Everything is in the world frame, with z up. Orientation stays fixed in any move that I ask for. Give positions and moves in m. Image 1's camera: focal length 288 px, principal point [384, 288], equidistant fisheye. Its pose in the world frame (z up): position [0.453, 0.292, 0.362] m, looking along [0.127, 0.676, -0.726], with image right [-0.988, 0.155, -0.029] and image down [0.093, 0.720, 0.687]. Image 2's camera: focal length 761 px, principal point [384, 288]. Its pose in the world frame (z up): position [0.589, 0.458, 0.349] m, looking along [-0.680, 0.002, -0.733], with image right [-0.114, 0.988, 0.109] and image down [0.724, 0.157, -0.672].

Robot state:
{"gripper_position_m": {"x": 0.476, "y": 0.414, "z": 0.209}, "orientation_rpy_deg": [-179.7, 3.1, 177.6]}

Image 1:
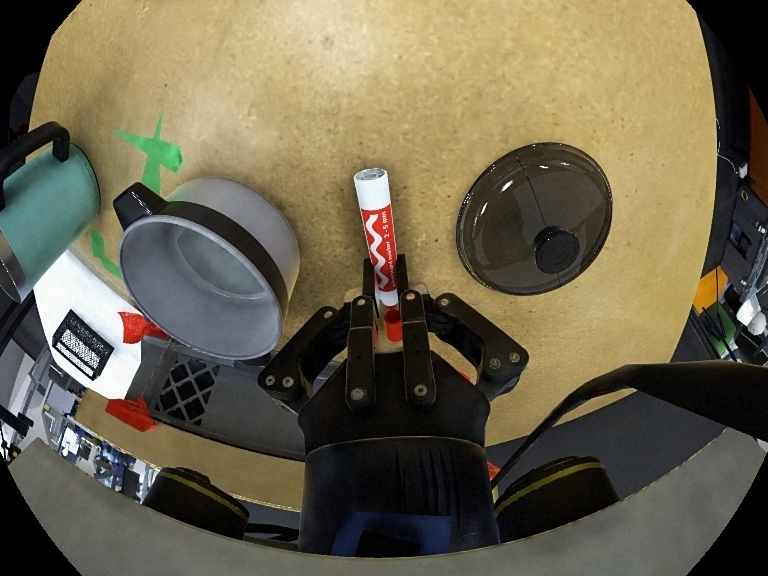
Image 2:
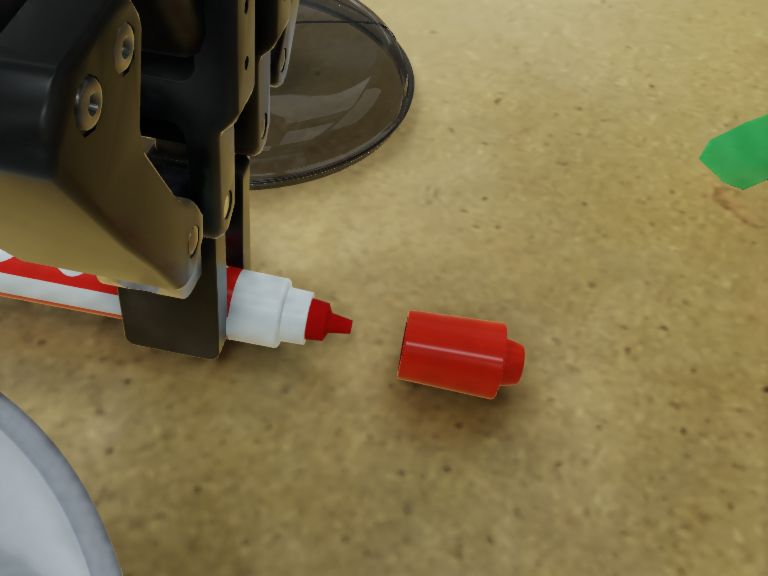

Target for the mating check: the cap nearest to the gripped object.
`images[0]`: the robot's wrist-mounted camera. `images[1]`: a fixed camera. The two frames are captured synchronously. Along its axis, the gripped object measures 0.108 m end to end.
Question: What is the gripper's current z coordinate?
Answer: 0.209
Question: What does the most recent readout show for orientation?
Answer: [-179.7, 3.1, 177.6]
